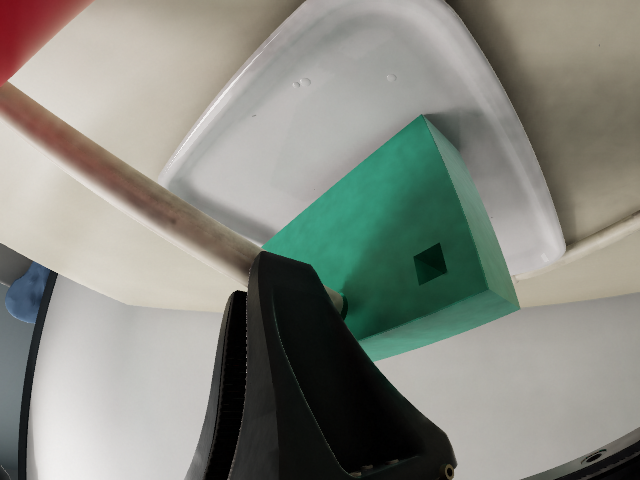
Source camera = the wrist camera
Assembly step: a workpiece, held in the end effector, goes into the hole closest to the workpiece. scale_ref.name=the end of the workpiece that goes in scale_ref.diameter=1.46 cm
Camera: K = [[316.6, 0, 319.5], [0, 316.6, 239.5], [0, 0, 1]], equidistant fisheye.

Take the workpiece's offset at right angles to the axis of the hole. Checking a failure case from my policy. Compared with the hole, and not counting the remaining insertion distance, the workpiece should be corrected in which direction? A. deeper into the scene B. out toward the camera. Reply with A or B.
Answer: A
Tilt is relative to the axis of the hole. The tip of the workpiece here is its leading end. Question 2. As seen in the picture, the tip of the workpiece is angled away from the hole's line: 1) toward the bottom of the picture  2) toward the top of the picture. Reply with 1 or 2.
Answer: 1
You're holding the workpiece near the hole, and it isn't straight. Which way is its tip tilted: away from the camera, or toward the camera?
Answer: toward
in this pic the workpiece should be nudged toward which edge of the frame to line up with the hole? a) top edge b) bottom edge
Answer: a
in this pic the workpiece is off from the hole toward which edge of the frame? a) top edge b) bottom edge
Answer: b
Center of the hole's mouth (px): (334, 310)
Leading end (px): (334, 312)
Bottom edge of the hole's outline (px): (329, 329)
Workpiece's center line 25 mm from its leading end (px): (278, 281)
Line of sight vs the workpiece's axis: 64°
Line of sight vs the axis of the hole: 51°
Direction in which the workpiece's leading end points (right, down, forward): [0.81, 0.51, 0.30]
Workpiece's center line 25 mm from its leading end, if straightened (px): (279, 296)
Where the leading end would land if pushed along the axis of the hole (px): (339, 313)
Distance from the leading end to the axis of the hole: 3.3 mm
